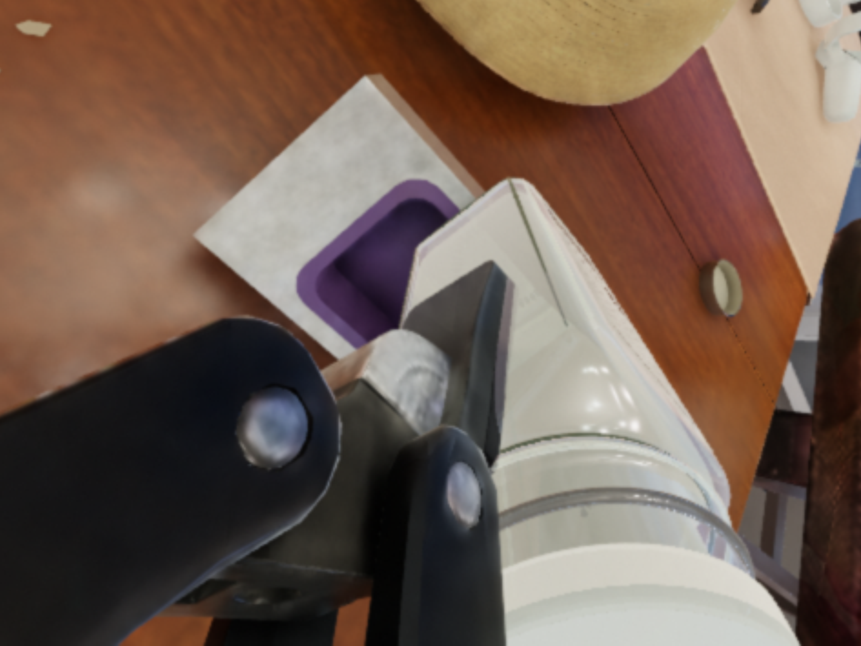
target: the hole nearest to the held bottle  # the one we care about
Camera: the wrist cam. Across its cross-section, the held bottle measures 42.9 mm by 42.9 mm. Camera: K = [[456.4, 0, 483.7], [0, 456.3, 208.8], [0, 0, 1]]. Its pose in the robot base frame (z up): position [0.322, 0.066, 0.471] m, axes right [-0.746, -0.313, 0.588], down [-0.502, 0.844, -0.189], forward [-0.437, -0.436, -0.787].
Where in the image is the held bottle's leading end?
x=503, y=259

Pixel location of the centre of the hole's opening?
x=413, y=289

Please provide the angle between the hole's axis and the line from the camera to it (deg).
27°

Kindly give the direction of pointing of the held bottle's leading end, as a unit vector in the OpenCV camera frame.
[-0.05, -0.33, 0.94]

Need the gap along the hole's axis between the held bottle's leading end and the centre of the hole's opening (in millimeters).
3 mm

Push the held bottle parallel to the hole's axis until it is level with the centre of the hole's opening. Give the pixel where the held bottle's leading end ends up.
x=502, y=255

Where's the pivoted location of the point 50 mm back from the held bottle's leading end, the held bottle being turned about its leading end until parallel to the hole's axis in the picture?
x=533, y=358

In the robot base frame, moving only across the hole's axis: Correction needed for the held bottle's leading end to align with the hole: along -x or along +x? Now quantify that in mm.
+x, 15 mm

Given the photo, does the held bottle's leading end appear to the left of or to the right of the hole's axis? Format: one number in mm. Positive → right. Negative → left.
29

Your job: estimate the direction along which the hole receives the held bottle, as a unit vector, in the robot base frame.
[-0.21, -0.64, -0.74]

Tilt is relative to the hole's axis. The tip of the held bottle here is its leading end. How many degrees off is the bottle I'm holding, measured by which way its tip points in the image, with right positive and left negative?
2°

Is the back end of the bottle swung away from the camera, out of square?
Yes

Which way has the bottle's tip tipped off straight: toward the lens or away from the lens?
Toward the lens, by 2°.

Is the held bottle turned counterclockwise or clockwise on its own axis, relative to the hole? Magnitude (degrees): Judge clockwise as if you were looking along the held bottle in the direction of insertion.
Clockwise, 2°

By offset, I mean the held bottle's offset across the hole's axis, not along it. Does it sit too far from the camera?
No.

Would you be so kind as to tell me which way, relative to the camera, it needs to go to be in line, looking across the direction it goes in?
Away from the camera

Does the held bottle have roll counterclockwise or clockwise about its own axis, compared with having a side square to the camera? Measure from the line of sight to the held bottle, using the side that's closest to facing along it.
Counterclockwise

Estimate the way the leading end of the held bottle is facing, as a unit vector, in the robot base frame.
[-0.21, -0.67, -0.71]
